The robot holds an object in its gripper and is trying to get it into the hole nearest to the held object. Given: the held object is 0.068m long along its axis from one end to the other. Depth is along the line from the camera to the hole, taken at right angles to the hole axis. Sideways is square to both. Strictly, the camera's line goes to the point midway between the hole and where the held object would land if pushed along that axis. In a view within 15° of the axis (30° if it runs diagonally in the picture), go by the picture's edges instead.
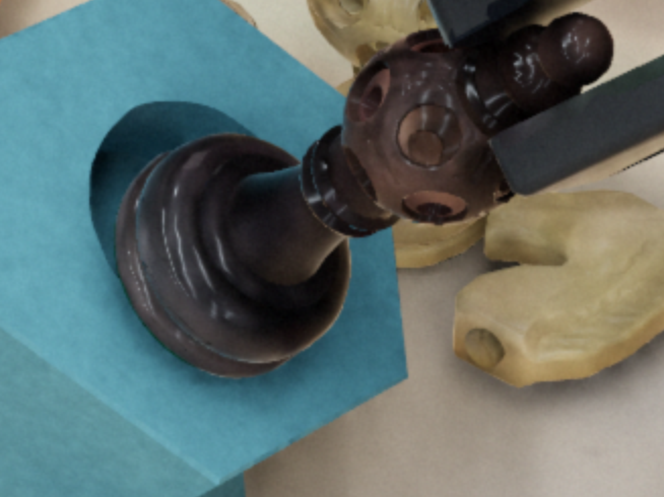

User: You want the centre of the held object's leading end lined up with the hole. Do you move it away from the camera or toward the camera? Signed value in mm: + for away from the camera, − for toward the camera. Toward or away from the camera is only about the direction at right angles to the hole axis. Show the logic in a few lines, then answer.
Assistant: Leading end at x=212, y=264, hole at x=197, y=215
Gap along the axis ≈ 2.4 mm
Pushed straight in, it lands at x=201, y=272
Its miss has a component of 27.8 px toward the camera
Scale that way ≈ 6.66 px/mm
Offset = 27.8 / 6.66 = 4.2 mm
So: 4.2
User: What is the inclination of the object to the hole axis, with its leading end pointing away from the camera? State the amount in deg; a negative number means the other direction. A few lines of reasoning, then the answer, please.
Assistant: If it were straight, the object would be seen about 39° from end-on
It's seen about 41° from end-on
Its rear end leans 41 - 39 = 2° away from the camera, so its leading end points toward the camera
So: -2
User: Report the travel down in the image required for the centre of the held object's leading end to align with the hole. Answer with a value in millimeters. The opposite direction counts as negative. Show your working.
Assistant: Leading end at x=212, y=264, hole at x=197, y=215
Gap along the axis ≈ 2.4 mm
Pushed straight in, it lands at x=201, y=272
Its miss has a component of 49.3 px down in the image
Scale that way ≈ 8.62 px/mm
Offset = 49.3 / 8.62 = 5.7 mm
So: -5.7
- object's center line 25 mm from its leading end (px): x=340, y=186
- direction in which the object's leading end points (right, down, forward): [-0.52, 0.33, 0.79]
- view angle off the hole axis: 40 degrees
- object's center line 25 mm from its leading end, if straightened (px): x=334, y=186
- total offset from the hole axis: 7.1 mm
